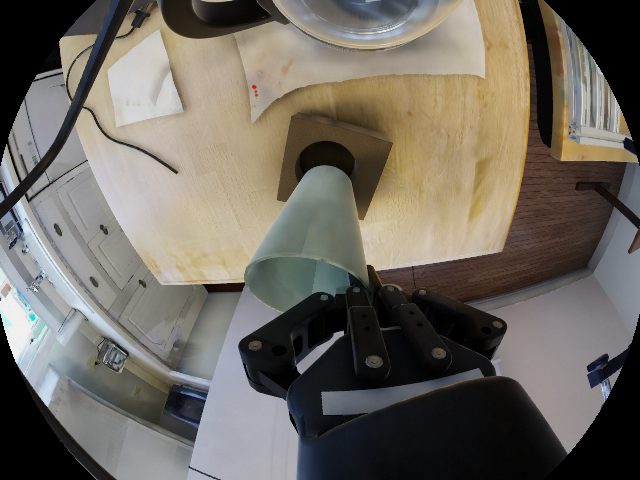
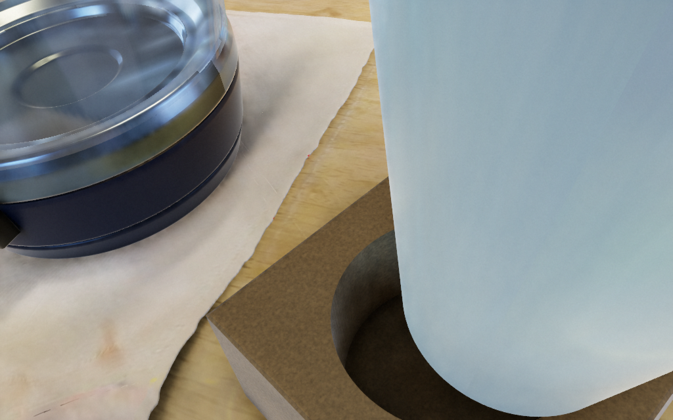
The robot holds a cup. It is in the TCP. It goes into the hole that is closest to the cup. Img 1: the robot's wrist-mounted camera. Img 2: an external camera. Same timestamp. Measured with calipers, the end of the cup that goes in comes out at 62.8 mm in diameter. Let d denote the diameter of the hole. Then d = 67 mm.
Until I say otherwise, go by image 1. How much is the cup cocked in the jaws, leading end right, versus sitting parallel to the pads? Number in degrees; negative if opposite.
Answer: 8
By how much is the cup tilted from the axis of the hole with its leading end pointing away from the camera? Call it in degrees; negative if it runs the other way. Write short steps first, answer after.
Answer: If it were straight, the cup would be seen about 24° from end-on
It's seen about 34° from end-on
Its tail end leans 34 - 24 = 10° away from the camera, so its leading end points towards the camera
So: -10
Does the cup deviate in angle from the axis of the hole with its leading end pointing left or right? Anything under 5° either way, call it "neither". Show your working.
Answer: Leading end at (326, 187)
50 mm back along its center line: (320, 218)
If it were straight, that would be at (324, 210)
The difference has a component of 3.0 px left
At about 1.14 px/mm, that's 3.0 / 1.14 = 2.6 mm
Its tail end leans asin(2.6 / 50) = 3° that way, so its leading end points right
So: neither
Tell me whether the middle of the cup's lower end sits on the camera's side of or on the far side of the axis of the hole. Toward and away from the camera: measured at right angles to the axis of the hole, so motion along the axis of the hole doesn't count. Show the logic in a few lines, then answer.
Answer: Image 1: leading end at (326, 187), hole at (325, 170)
Image 2: leading end at (515, 302), hole at (456, 309)
Let g be the gap along the axis, d the offset away from image 1's camera, and s the offset to the right in image 1
s ≈ 2.7 mm
In image 1 it looks 17.4 mm out along the axis: 0.34 g + 0.94 d - 0.01 s = 17.4
In image 2 it looks 3.0 mm out along the axis: 0.56 g - 0.39 d + 0.73 s = 3.0
Solving: g = 11.8 mm, d = 14.3 mm
So: Far side
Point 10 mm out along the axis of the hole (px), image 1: (325, 174)
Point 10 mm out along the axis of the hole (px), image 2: (457, 287)
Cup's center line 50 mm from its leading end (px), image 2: (587, 169)
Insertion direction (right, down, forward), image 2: [0.12, 0.69, 0.71]
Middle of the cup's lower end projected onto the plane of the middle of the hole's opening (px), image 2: (510, 329)
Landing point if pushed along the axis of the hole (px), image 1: (326, 183)
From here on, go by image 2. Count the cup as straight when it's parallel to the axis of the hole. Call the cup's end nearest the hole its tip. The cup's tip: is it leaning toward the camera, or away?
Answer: away
